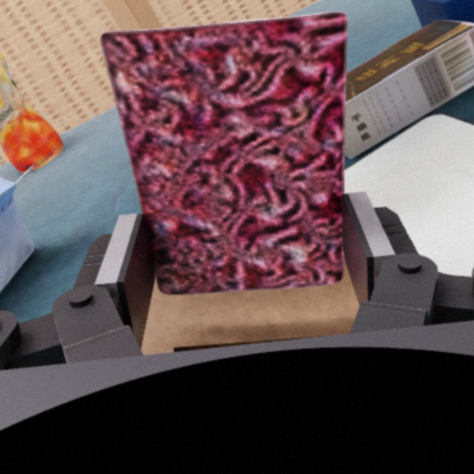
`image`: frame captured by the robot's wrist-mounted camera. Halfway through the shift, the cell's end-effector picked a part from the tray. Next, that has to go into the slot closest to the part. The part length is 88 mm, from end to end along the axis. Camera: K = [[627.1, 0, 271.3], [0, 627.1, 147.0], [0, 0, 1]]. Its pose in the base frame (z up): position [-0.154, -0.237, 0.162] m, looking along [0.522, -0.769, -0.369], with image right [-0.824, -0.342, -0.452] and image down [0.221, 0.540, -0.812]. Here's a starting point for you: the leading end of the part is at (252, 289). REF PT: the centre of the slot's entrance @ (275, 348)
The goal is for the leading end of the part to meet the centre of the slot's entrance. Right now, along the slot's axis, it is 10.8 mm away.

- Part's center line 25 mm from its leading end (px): (245, 228)
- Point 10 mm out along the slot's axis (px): (273, 326)
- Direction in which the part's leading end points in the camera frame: [0.06, 0.82, 0.58]
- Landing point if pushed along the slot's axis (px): (254, 313)

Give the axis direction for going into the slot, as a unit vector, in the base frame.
[0.44, 0.00, -0.90]

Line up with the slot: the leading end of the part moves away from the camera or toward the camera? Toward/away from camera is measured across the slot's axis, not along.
Toward

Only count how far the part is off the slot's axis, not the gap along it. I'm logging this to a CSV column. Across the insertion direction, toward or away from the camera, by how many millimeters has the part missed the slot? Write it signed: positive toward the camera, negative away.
-14.2

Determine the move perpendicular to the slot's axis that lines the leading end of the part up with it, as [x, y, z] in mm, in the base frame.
[-9.7, 10.7, -4.7]

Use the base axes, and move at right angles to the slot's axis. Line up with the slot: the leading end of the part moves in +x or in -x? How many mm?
9.7 mm -x

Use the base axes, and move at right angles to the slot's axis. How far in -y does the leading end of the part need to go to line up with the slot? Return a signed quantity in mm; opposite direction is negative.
-10.7

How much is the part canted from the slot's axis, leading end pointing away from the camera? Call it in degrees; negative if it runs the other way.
1
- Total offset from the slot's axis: 15.2 mm
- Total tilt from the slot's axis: 1°
